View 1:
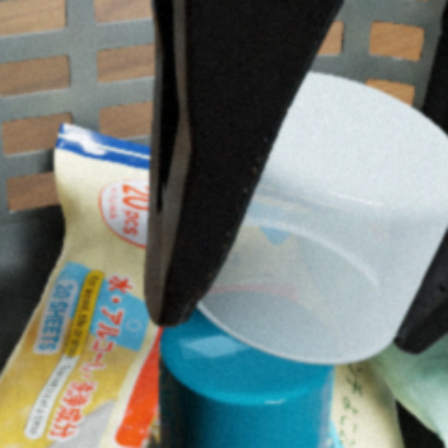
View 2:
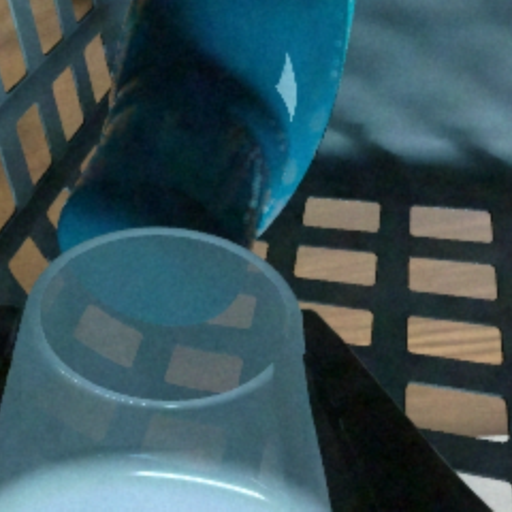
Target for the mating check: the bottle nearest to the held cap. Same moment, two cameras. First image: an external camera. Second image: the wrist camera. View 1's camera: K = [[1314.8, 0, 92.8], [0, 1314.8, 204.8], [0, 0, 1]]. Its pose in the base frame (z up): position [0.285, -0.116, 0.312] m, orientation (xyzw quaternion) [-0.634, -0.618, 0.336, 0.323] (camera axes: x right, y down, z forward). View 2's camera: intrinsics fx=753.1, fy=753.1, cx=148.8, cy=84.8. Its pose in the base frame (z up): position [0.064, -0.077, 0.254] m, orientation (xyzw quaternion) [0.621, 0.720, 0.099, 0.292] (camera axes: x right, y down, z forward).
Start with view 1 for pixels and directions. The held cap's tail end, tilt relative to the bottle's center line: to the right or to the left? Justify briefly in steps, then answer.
Leading end at (286, 288)
20 mm back along its center line: (331, 174)
If it were straight, that would be at (294, 171)
The difference has a component of 36.5 px to the right
At about 7.53 px/mm, that's 36.5 / 7.53 = 4.8 mm
Its tail end leans asin(4.8 / 20) = 14° that way, so its leading end points to the left
=> Right

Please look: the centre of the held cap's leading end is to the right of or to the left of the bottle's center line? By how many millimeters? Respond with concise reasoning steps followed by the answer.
Leading end at (286, 288), bottle at (247, 339)
Gap along the axis ≈ 9.2 mm
Pushed straight on, it lands at (282, 337)
Its miss has a component of 35.0 px to the right
Scale that way ≈ 6.87 px/mm
Offset = 35.0 / 6.87 = 5.1 mm
=> Right, 5.1 mm

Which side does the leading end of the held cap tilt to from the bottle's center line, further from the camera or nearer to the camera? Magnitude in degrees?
Nearer, 2 degrees

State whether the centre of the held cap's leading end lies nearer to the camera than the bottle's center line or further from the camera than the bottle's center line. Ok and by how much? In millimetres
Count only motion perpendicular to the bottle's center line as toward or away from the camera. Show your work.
View 1: leading end at (286, 288), bottle at (247, 339)
View 2: leading end at (162, 325), bottle at (144, 261)
Let g be the gap along the axis, d the offset away from view 1's camera, and s the offset to the right in view 1
s ≈ 5.1 mm
In view 1 it looks 7.6 mm out along the axis: 0.76 g + 0.64 d - 0.01 s = 7.6
In view 2 it looks 5.9 mm out along the axis: 0.74 g - 0.67 d - 0.05 s = 5.9
Solving: g = 9.2 mm, d = 1.0 mm
=> Further, 1.0 mm
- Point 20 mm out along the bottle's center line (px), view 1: (253, 228)
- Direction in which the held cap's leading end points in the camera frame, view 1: [-0.22, 0.80, 0.55]
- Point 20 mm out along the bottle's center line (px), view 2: (89, 388)
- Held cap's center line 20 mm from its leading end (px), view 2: (154, 491)
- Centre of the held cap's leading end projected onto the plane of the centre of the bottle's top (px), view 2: (182, 271)
